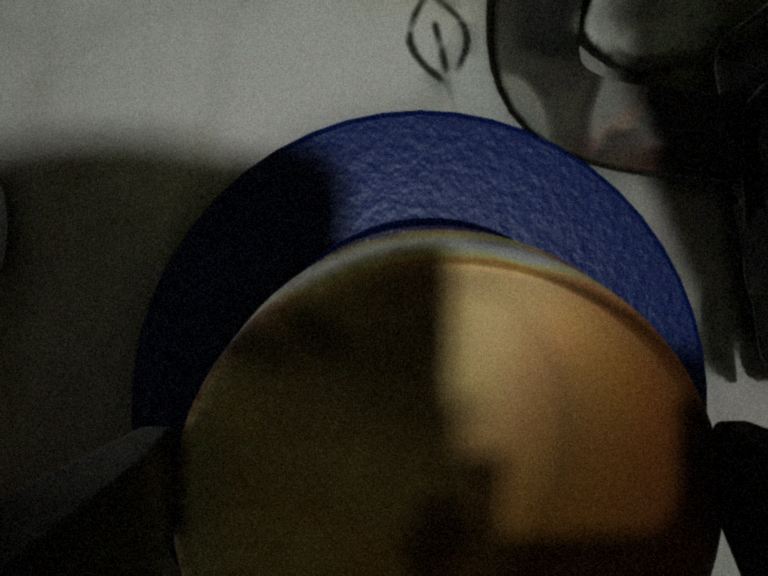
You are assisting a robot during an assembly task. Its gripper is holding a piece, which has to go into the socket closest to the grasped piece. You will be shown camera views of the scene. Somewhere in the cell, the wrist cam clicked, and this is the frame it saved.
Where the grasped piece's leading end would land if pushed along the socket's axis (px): [414, 409]
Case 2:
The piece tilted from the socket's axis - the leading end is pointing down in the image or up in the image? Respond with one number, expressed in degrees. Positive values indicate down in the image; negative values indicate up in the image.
-13
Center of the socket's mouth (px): [432, 398]
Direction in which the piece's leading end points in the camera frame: [0.01, -0.17, 0.99]
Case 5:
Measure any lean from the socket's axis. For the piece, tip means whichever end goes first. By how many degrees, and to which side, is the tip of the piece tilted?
7° to the right
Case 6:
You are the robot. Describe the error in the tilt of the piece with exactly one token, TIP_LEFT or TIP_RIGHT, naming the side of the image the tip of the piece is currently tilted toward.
TIP_RIGHT
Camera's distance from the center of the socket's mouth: 16.0 cm
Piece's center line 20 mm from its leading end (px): [438, 464]
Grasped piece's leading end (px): [431, 419]
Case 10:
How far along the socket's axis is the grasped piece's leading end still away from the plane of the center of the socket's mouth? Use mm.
Hard to tell from nearly end-on: about 5 to 22 mm. A side view would settle it.
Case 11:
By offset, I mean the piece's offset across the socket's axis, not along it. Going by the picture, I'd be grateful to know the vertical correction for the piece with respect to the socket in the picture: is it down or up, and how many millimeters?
Up, 2 mm
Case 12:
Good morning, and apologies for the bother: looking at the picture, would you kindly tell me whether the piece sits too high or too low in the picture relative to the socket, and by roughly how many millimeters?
Too low, by 2 mm
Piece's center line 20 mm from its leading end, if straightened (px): [455, 434]
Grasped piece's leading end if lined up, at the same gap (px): [452, 406]
